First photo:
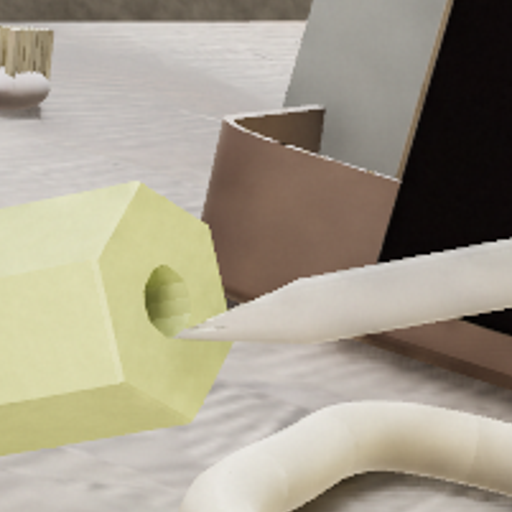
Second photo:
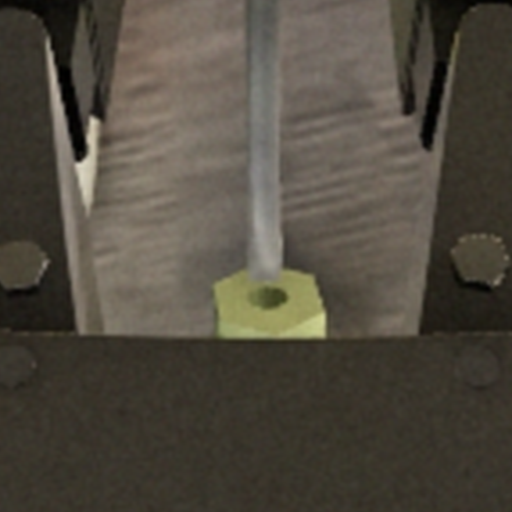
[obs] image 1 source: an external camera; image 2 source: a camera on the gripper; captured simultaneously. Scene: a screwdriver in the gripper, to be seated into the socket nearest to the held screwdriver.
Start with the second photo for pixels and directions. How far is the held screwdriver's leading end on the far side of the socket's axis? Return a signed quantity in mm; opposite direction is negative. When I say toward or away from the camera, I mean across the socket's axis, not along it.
3.1
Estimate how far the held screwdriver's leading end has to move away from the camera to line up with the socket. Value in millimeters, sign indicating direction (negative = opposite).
-3.1
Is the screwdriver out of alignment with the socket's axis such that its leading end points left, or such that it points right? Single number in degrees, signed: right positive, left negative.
0
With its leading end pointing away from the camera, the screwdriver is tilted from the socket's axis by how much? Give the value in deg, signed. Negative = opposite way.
0
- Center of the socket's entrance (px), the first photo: (167, 301)
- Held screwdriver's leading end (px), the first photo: (189, 333)
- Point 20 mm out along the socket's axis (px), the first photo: (359, 265)
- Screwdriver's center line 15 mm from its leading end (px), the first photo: (333, 306)
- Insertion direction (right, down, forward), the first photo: [-0.88, 0.19, 0.44]
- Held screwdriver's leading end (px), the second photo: (264, 280)
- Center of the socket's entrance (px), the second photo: (267, 297)
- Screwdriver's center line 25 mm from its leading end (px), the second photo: (263, 163)
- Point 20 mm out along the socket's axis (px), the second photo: (267, 205)
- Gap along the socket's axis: 1.5 mm
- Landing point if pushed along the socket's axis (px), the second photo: (264, 287)
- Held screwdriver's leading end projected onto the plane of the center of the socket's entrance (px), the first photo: (175, 336)
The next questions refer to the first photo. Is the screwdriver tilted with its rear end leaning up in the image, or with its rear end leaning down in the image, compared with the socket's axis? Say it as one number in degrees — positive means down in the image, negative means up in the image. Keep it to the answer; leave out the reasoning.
0
